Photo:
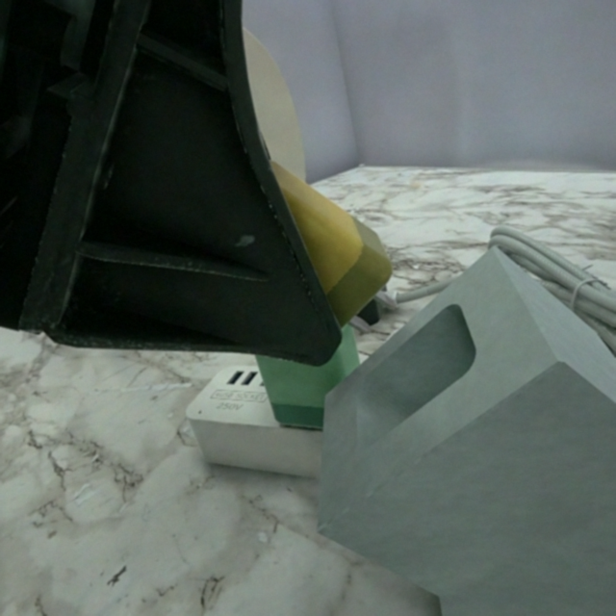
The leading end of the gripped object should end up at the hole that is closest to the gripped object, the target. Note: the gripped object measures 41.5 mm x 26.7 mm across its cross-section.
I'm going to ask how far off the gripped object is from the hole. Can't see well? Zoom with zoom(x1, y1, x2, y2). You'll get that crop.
zoom(280, 190, 610, 520)
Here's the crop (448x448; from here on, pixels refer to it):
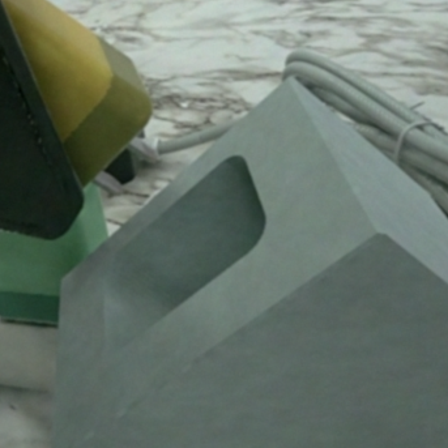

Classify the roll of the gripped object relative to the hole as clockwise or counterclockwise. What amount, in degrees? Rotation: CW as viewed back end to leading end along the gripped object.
Counterclockwise, 2.8°

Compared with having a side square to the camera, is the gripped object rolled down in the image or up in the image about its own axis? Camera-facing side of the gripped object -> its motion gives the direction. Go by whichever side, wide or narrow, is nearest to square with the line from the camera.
Down

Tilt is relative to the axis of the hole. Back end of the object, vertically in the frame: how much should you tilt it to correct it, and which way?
4.6°, up

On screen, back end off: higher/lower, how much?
Lower, 4.6°

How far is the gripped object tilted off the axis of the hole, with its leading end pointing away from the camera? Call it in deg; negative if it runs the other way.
10.9

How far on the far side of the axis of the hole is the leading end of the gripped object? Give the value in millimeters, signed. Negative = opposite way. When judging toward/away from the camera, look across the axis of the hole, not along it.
28

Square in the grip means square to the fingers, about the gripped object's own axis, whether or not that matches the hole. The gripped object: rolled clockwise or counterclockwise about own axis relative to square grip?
Clockwise
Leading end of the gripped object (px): (137, 173)
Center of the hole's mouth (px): (173, 251)
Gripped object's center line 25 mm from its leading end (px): (61, 128)
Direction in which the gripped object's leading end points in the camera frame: [0.78, 0.43, 0.45]
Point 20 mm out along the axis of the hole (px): (101, 202)
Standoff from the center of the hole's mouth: 5 mm
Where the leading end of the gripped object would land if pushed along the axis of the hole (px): (151, 184)
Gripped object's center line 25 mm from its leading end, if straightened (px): (59, 117)
